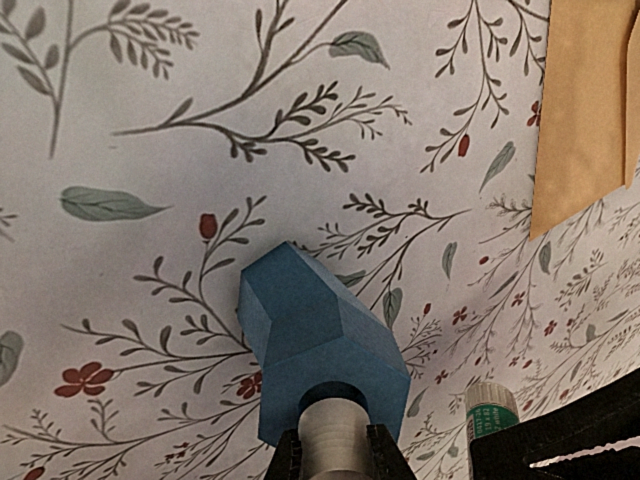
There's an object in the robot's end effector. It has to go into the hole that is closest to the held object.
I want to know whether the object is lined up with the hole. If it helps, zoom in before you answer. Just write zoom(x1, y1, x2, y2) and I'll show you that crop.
zoom(290, 320, 450, 480)
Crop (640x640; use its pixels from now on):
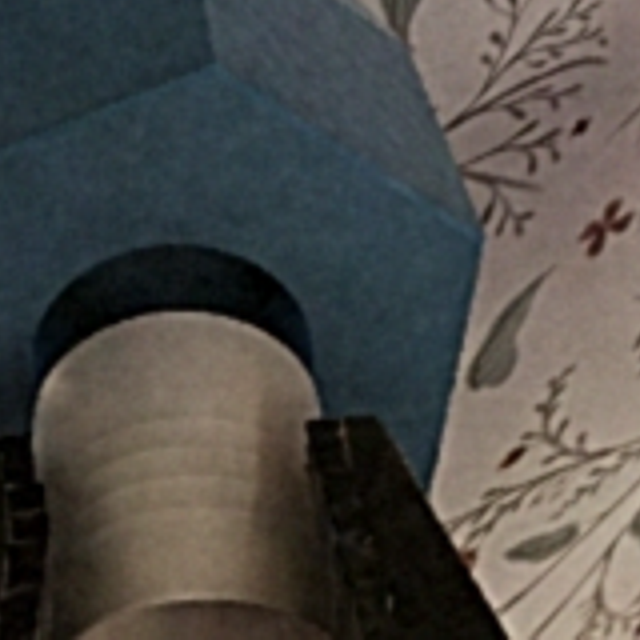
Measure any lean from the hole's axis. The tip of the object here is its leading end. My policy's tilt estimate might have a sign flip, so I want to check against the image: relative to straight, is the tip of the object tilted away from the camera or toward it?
The tip is tilted toward the camera.
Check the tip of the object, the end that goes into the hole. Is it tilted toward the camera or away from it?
Toward the camera
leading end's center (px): [176, 421]
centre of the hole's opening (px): [172, 363]
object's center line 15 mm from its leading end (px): [191, 631]
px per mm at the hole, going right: 13.8
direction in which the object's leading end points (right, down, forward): [-0.02, -0.35, 0.94]
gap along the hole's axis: 4.9 mm
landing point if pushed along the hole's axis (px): [172, 368]
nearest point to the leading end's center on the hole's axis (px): [176, 417]
